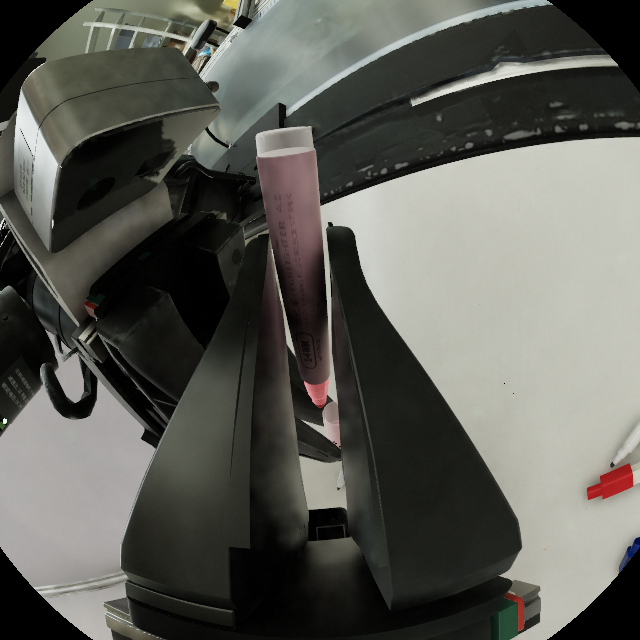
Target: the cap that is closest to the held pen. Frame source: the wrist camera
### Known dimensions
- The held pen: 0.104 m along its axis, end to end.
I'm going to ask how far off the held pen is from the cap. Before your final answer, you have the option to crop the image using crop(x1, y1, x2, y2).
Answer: crop(260, 330, 370, 440)
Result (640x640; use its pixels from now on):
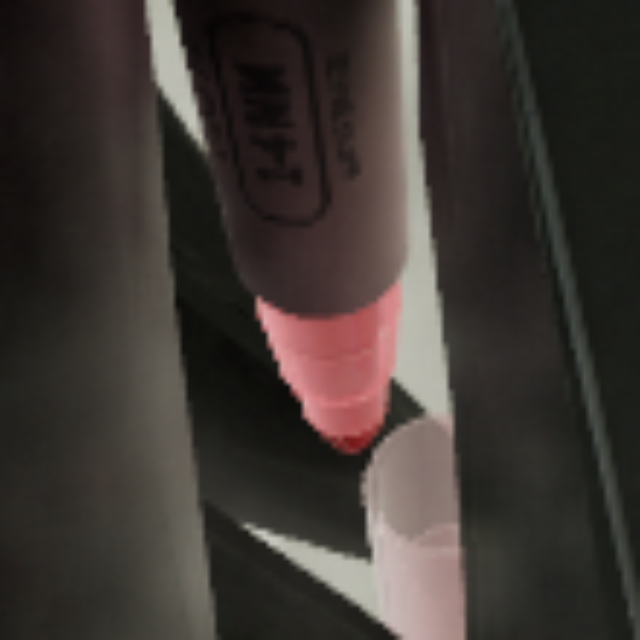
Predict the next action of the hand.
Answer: Shift the held pen 7.0 mm right and 3.9 mm toward the camera. Then push it straight in.
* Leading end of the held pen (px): (349, 443)
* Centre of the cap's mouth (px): (447, 484)
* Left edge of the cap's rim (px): (375, 492)
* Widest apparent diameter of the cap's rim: 144 px
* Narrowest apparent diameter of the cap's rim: 126 px
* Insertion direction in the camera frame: [0.07, 0.72, 0.69]
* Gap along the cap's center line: 0.9 mm
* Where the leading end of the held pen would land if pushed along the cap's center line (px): (350, 449)
